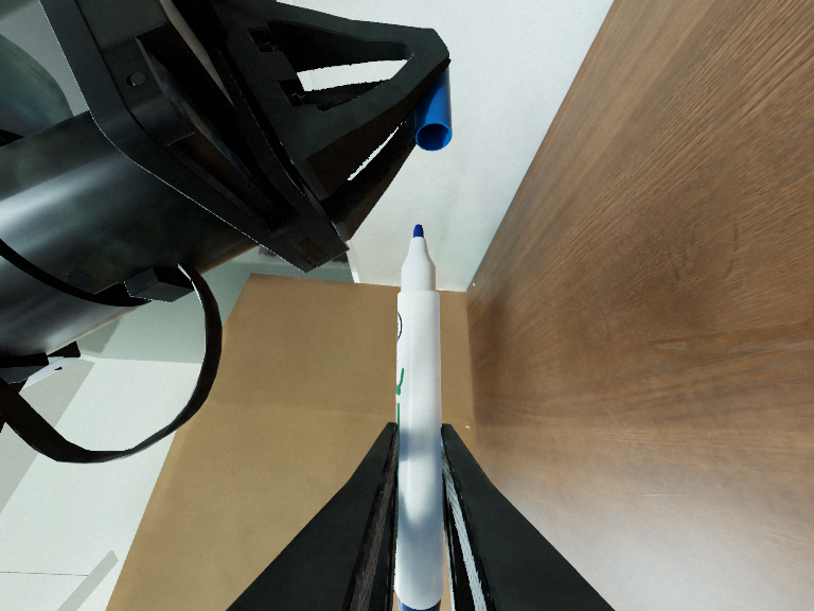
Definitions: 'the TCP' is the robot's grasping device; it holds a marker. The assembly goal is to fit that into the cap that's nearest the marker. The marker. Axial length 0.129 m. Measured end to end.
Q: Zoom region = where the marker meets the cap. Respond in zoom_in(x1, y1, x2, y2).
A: zoom_in(260, 70, 530, 340)
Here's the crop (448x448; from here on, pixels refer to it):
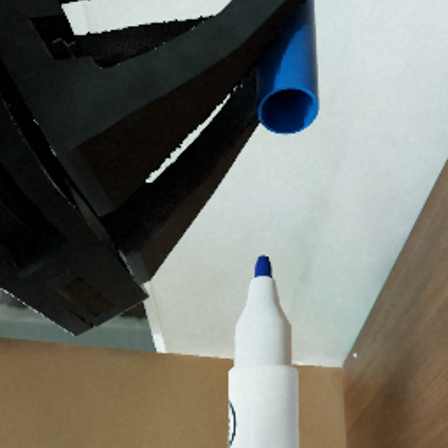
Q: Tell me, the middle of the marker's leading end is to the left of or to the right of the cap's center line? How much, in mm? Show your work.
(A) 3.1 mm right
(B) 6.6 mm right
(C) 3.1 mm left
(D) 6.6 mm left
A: Leading end at [263, 255], cap at [288, 111]
Gap along the axis ≈ 38.2 mm
Pushed straight in, it lands at [261, 108]
Its miss has a component of 26.7 px to the left
Scale that way ≈ 4.06 px/mm
Offset = 26.7 / 4.06 = 6.6 mm
Final answer: D
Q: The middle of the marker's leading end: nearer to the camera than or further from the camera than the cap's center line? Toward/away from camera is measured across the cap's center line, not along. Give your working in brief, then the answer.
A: Leading end at [263, 255], cap at [288, 111]
Gap along the axis ≈ 38.2 mm
Pushed straight in, it lands at [261, 108]
Its miss has a component of 5.7 px nearer to the camera
Scale that way ≈ 3.24 px/mm
Offset = 5.7 / 3.24 = 1.8 mm
Final answer: nearer
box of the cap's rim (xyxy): [260, 88, 315, 132]
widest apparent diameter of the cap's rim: 55 px
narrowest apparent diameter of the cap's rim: 43 px
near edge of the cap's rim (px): [288, 88]
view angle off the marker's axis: 64 deg
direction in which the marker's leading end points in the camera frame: [0.01, -0.99, 0.14]
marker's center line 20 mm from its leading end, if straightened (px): [264, 338]
